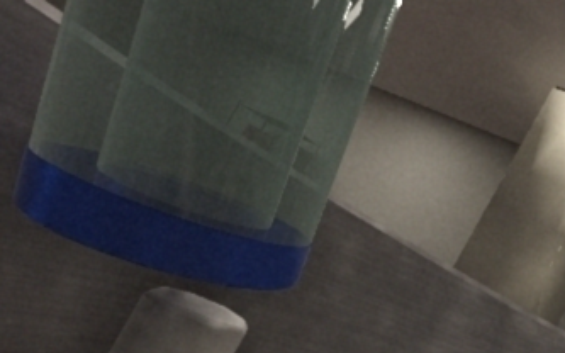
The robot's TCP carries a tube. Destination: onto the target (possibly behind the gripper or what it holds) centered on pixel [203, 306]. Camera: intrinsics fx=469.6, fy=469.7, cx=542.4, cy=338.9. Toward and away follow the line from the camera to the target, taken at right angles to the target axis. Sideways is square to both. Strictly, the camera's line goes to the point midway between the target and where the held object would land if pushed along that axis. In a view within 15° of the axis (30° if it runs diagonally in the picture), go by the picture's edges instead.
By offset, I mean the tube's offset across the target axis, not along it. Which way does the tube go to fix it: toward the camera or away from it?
Away from the camera, 3 mm.

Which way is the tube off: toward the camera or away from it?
Toward the camera, 3 mm.

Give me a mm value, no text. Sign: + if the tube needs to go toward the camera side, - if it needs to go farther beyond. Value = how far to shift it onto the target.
-3

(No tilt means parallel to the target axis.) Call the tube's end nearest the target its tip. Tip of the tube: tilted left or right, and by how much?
Right by 9°

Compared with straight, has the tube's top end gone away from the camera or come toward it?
Toward

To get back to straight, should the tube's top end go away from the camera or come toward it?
Away

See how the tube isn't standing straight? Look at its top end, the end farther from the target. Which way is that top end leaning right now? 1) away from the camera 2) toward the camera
2

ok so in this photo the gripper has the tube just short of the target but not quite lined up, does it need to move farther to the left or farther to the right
farther to the right
